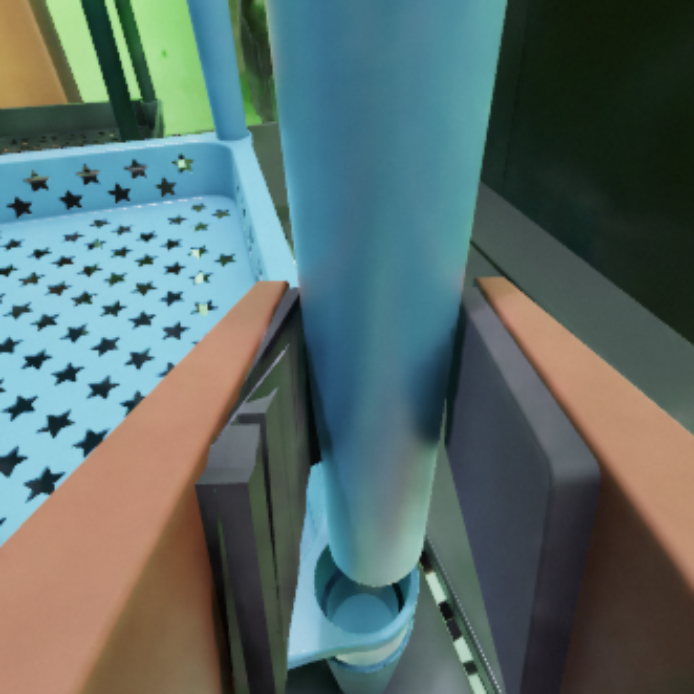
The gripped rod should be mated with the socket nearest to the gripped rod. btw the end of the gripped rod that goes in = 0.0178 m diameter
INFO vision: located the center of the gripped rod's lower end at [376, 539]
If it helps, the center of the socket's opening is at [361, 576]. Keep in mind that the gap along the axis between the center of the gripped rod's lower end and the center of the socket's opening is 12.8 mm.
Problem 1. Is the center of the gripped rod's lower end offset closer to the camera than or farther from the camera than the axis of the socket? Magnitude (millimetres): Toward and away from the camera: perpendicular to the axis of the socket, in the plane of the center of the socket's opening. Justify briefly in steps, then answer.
Bottom at [376, 539], socket at [361, 576]
Gap along the axis ≈ 12.8 mm
Pushed straight in, it lands at [375, 566]
Its miss has a component of 9.7 px farther from the camera
Scale that way ≈ 5.32 px/mm
Offset = 9.7 / 5.32 = 1.8 mm
So: 1.8 mm farther

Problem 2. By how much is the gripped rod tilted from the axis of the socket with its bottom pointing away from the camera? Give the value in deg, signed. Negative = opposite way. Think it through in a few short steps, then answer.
If it were straight, the gripped rod would be seen about 23° from end-on
It's seen about 29° from end-on
Its tail end leans 29 - 23 = 6° farther from the camera, so its bottom points closer to the camera
So: -6

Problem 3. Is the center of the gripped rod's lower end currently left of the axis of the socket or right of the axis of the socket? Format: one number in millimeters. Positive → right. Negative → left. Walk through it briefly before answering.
Bottom at [376, 539], socket at [361, 576]
Gap along the axis ≈ 12.8 mm
Pushed straight in, it lands at [375, 566]
Its miss has a component of 13.1 px right
Scale that way ≈ 4.88 px/mm
Offset = 13.1 / 4.88 = 2.7 mm
So: 2.7

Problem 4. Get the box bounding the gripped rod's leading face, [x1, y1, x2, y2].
[329, 497, 422, 589]

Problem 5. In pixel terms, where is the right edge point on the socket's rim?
[409, 576]

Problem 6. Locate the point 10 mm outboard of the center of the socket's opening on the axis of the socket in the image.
[361, 555]

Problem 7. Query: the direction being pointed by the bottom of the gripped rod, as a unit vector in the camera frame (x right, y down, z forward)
[-0.01, 0.83, 0.56]
